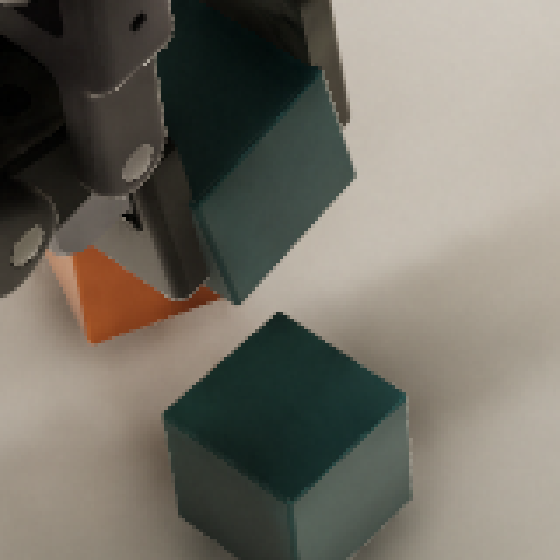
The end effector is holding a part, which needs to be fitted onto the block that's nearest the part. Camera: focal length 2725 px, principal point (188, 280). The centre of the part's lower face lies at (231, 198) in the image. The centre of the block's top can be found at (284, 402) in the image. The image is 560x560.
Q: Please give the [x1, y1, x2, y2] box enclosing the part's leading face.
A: [103, 92, 360, 310]
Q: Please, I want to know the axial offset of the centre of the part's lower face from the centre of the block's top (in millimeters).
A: 34.2 mm
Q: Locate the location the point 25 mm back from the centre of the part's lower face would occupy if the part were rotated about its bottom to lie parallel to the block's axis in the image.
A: (214, 68)
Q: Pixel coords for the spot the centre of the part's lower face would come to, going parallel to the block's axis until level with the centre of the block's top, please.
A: (251, 356)
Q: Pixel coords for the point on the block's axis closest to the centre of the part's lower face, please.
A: (266, 244)
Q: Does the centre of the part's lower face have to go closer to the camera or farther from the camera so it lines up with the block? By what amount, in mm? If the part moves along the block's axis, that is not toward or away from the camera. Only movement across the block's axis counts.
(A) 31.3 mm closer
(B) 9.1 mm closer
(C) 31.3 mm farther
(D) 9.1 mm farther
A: B
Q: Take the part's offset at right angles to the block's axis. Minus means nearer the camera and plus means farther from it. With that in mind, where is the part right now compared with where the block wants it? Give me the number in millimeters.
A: +9.1 mm
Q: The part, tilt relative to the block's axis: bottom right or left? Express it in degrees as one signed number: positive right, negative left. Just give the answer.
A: 8.7
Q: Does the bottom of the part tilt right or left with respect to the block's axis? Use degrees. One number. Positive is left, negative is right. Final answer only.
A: -8.7
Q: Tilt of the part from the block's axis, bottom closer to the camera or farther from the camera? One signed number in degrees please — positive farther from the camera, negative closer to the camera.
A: 8.3
